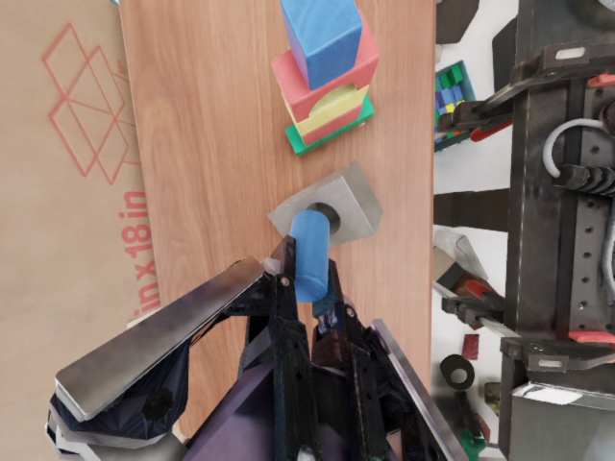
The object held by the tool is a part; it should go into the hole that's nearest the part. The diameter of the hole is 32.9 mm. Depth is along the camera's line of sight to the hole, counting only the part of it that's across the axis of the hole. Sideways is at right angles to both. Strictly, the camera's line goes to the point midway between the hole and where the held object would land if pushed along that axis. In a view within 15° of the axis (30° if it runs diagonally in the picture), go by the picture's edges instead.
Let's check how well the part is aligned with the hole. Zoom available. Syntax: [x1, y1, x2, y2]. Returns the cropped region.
[210, 150, 390, 330]
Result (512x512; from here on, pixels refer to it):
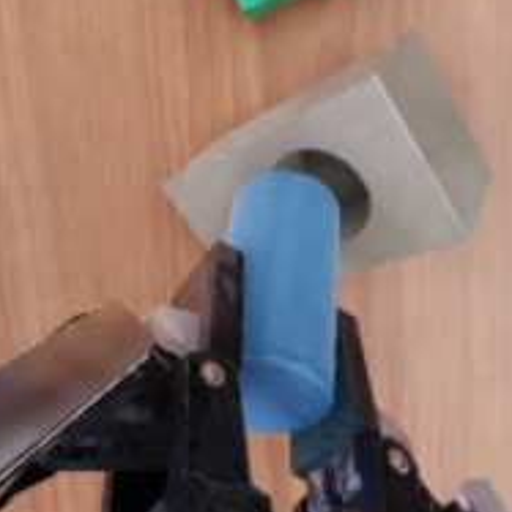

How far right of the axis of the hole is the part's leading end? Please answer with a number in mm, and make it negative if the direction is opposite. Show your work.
Leading end at (286, 211), hole at (317, 198)
Gap along the axis ≈ 10.7 mm
Pushed straight in, it lands at (301, 192)
Its miss has a component of 15.8 px left
Scale that way ≈ 3.37 px/mm
Offset = 15.8 / 3.37 = 4.7 mm
=> -4.7

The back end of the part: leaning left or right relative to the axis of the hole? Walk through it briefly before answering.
Leading end at (286, 211)
50 mm back along its center line: (267, 358)
If it were straight, that would be at (192, 327)
The difference has a component of 77.7 px right
At about 4.51 px/mm, that's 77.7 / 4.51 = 17.2 mm
Its back end leans asin(17.2 / 50) = 20° that way, so its leading end points left
=> Right
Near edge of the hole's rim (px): (346, 161)
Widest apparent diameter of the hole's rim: 110 px
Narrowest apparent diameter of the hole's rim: 86 px
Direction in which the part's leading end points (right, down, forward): [0.09, -0.67, 0.73]
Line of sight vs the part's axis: 41°
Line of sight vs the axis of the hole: 39°
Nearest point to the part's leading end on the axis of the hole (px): (302, 217)
